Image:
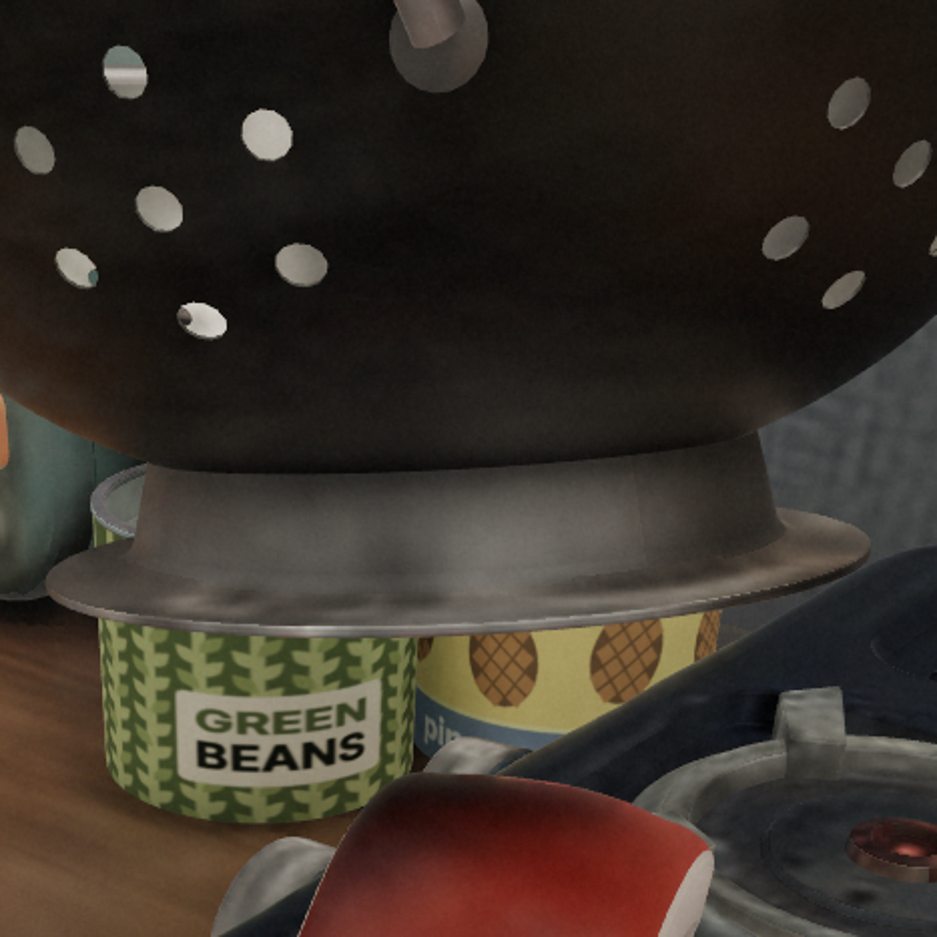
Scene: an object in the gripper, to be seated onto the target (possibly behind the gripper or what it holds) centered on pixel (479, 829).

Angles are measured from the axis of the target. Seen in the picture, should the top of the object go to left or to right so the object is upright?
right

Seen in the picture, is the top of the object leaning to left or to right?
left

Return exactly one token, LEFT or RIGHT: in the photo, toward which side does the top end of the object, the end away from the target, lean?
LEFT

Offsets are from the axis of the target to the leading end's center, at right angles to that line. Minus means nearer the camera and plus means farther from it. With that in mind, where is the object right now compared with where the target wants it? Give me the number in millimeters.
+2.4 mm

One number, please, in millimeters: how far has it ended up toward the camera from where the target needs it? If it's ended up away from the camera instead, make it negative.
-2.4 mm

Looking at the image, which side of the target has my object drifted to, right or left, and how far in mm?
Left, 3.3 mm

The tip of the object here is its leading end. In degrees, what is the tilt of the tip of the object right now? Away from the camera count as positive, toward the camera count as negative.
-10°
